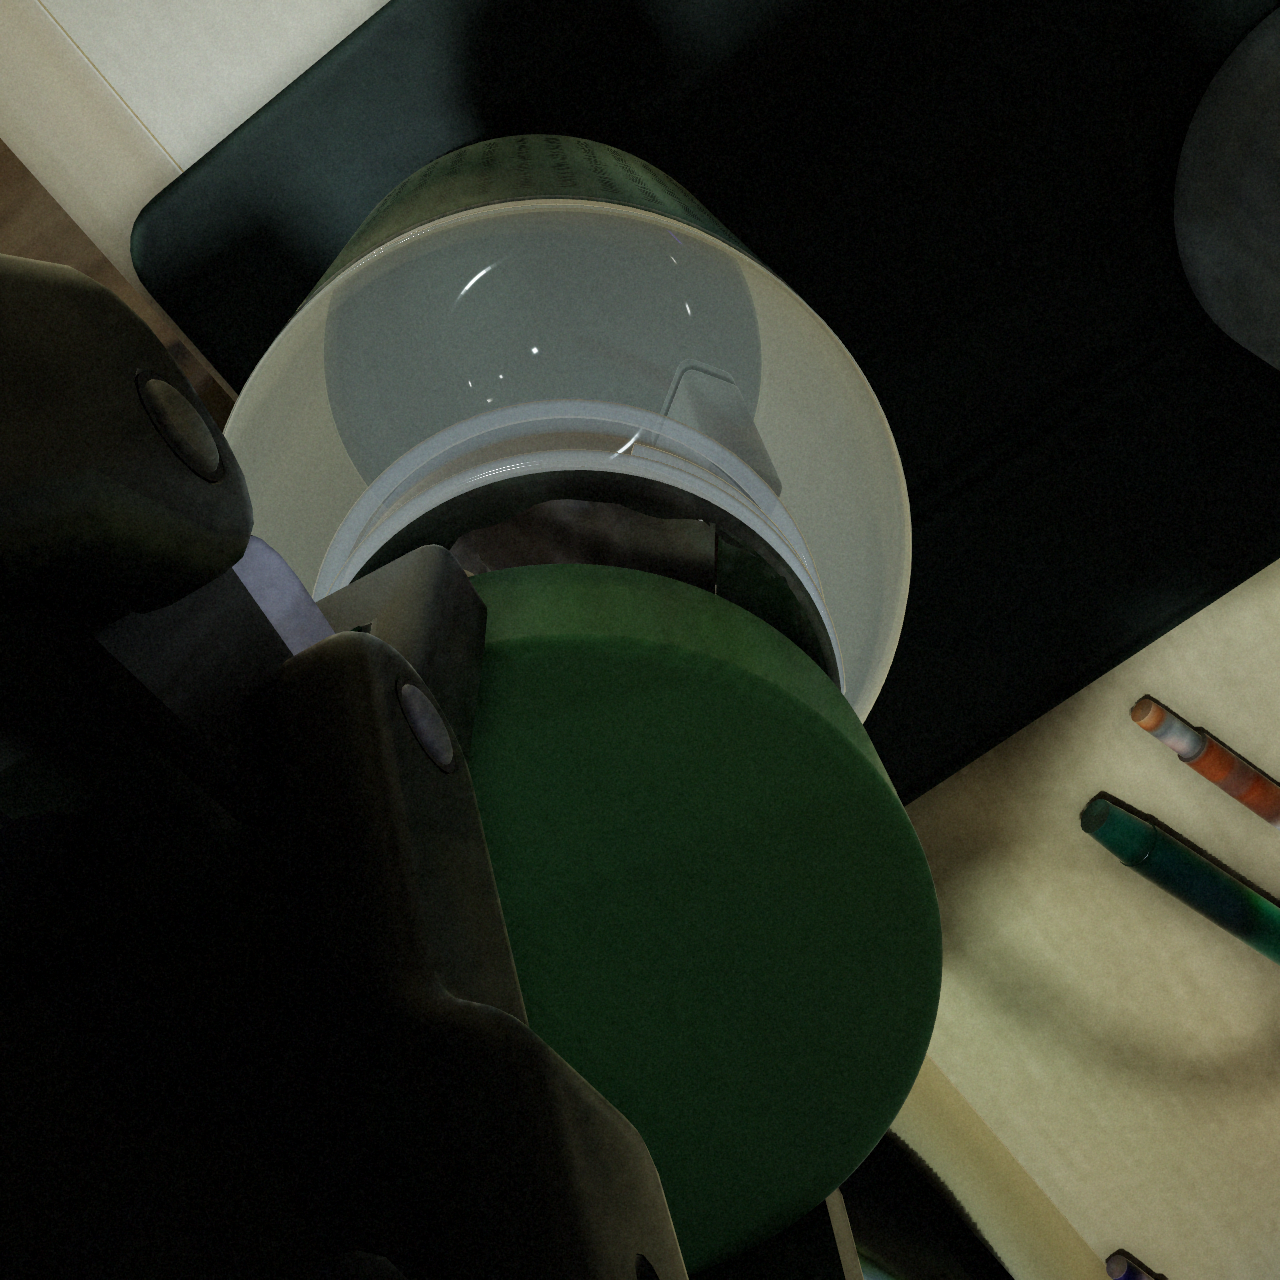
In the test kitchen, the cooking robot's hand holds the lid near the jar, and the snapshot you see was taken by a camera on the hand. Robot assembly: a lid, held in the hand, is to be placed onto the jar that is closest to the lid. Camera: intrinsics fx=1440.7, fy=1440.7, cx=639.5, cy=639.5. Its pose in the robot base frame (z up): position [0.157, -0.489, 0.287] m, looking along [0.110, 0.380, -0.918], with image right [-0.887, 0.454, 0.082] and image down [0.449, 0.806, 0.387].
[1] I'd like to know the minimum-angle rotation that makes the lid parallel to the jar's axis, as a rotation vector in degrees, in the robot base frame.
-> [-4, 2, 0]
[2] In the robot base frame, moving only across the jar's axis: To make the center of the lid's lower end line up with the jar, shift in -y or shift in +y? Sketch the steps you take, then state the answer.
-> Move right ≈ 2.4 mm, along [-0.91, 0.41, 0.00]
Move away from the camera ≈ -12.8 mm, along [0.41, 0.91, 0.00]
y: 2.4 × 0.41 + -12.8 × 0.91 = -10.7 mm
Final answer: -y
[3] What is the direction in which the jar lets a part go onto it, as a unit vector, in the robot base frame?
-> [0.00, 0.00, -1.00]
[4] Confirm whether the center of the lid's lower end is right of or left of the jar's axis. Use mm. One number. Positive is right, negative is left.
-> -2.4
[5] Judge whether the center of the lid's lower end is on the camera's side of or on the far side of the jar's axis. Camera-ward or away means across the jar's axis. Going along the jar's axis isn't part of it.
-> Far side
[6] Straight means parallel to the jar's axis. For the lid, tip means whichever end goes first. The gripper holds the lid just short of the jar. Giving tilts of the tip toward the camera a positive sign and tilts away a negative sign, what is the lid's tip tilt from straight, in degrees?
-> -4°
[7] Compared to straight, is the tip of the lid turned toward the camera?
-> No
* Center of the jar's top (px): [581, 736]
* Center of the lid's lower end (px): [565, 885]
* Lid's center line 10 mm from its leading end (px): [568, 943]
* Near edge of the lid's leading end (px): [538, 562]
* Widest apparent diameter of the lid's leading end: 674 px
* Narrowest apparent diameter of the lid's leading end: 598 px
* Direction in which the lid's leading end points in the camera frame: [-0.08, -0.32, 0.94]
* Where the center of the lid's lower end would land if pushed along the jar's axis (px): [564, 861]
